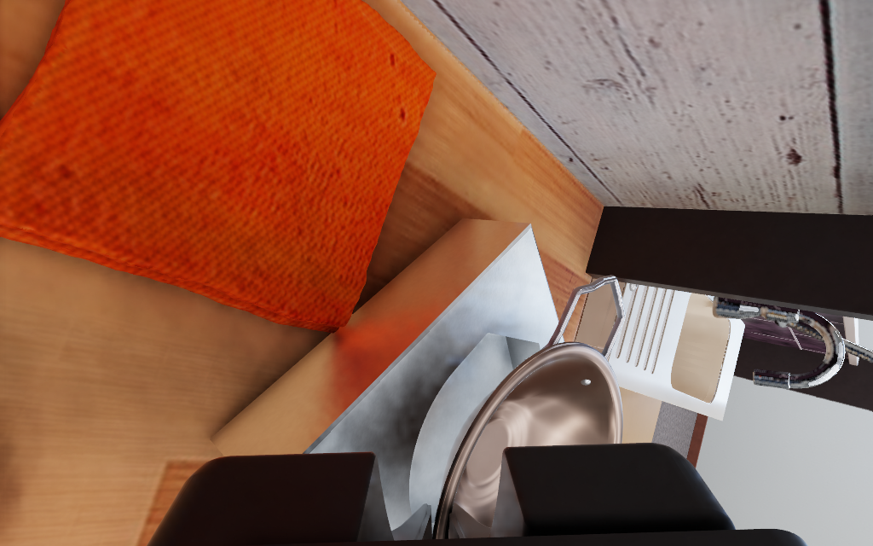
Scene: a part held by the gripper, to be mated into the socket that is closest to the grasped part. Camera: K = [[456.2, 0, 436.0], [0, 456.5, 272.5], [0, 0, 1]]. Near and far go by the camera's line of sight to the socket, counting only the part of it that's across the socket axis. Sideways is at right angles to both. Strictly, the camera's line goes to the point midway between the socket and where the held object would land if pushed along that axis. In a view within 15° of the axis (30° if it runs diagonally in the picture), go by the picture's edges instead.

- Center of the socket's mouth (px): (488, 441)
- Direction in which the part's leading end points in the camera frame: [-0.64, -0.12, 0.75]
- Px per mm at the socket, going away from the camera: 1.4
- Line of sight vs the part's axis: 54°
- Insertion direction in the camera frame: [-0.69, -0.14, 0.71]
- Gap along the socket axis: 3.4 mm
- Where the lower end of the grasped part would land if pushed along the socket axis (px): (479, 448)
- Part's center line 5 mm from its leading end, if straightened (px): (496, 457)
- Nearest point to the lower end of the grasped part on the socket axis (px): (495, 445)
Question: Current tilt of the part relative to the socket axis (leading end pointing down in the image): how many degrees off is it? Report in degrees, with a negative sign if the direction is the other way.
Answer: -1
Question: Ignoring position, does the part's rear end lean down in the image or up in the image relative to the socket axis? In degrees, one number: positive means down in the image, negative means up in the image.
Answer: 1
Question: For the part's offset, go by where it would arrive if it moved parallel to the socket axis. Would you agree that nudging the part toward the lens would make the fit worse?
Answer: Yes
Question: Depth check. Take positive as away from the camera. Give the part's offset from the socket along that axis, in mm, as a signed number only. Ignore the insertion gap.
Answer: -4.0
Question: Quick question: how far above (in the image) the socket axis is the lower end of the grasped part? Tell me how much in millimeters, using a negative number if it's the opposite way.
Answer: -3.9
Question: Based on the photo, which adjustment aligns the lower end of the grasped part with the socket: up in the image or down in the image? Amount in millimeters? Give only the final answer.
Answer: Up, 3.9 mm
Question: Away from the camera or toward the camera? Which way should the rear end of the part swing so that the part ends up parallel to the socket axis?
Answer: Away
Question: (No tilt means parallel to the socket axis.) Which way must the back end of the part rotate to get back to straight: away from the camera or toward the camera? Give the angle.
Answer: Away from the camera, 4°
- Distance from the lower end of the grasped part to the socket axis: 5.6 mm
